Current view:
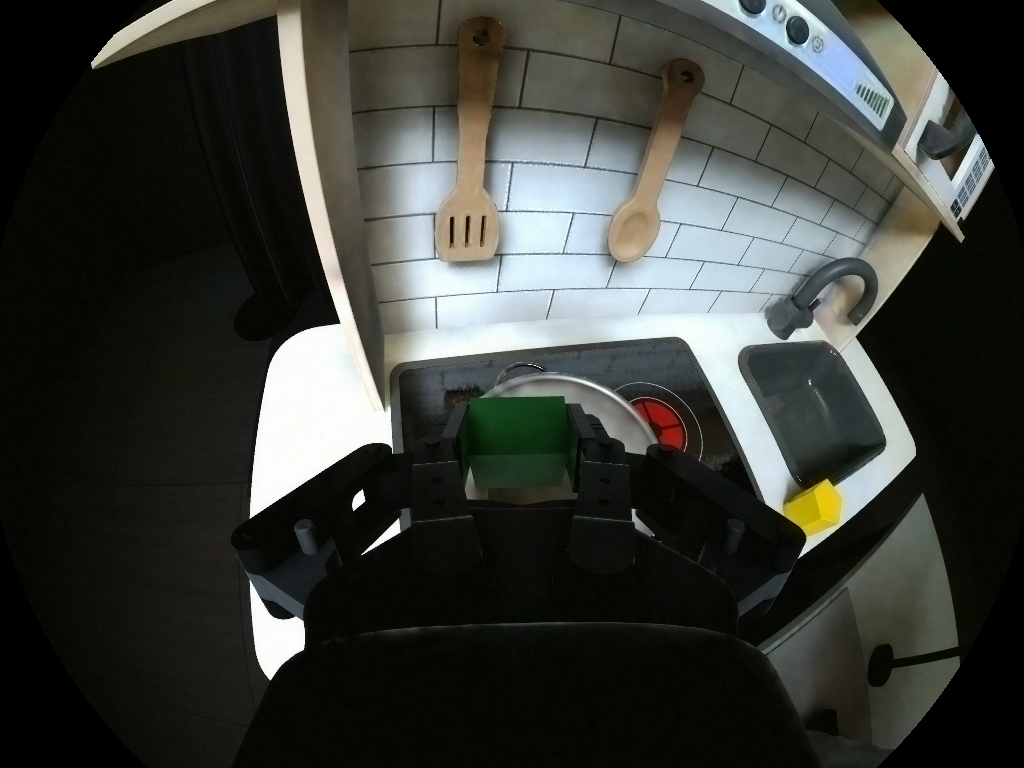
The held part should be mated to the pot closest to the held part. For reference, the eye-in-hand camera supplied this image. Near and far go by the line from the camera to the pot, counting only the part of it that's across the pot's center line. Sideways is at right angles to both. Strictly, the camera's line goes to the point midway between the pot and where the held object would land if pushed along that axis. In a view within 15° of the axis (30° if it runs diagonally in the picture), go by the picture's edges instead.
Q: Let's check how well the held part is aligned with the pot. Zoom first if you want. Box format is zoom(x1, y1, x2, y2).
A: zoom(200, 160, 790, 750)
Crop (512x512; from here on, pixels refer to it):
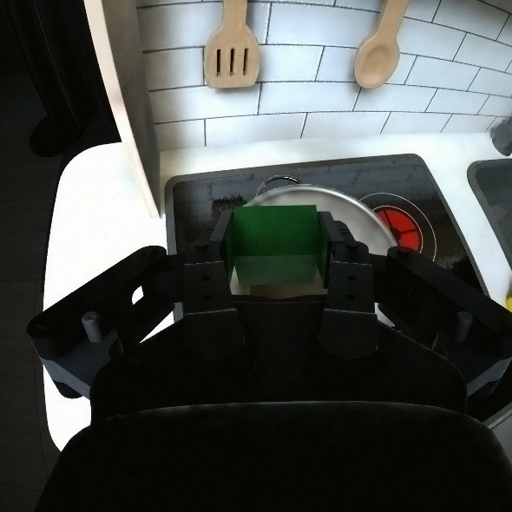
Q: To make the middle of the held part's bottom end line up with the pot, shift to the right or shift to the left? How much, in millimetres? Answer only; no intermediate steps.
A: Right, 22.5 mm
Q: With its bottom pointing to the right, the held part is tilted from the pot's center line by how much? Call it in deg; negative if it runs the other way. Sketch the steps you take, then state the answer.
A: Bottom at x=275, y=262
30 mm back along its center line: x=276, y=235
If it were straight, that would be at x=283, y=237
The difference has a component of 7.1 px to the left
At about 2.14 px/mm, that's 7.1 / 2.14 = 3.3 mm
Its upper end leans asin(3.3 / 30) = 6° that way, so its bottom points to the right
=> +6
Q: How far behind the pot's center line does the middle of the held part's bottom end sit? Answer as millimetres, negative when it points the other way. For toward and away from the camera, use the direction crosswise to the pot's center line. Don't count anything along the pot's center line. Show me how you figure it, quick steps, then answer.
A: Bottom at x=275, y=262, pot at x=317, y=264
Gap along the axis ≈ 16.4 mm
Pushed straight in, it lands at x=271, y=272
Its miss has a component of 27.3 px toward the viewer
Scale that way ≈ 1.51 px/mm
Offset = 27.3 / 1.51 = 18.1 mm
=> -18.1
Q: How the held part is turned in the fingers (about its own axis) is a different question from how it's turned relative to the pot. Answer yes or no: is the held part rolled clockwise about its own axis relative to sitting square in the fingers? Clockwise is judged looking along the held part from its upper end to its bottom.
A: No
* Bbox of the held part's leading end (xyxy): [239, 240, 312, 284]
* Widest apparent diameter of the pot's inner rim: 183 px
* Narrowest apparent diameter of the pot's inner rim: 167 px
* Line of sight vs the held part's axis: 24 degrees
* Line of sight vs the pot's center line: 26 degrees
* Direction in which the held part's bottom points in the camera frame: [0.00, 0.60, 0.80]
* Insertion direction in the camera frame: [-0.11, 0.57, 0.82]
